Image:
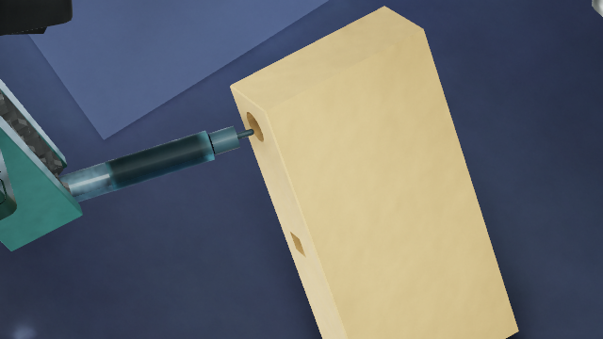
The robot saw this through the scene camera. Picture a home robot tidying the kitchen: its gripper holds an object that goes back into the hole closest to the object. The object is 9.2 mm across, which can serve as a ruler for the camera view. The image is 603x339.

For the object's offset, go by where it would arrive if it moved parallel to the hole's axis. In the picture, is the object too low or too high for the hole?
It's too low in the picture.
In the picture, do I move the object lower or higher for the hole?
Move it higher in the picture.
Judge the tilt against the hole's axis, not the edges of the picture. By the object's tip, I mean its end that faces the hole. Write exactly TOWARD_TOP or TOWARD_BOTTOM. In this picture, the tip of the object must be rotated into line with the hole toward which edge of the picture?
TOWARD_TOP
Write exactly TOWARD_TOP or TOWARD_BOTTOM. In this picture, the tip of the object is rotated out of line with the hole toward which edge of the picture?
TOWARD_BOTTOM
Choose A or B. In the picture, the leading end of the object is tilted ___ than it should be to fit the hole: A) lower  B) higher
A
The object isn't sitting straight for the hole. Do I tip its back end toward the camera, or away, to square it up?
Toward
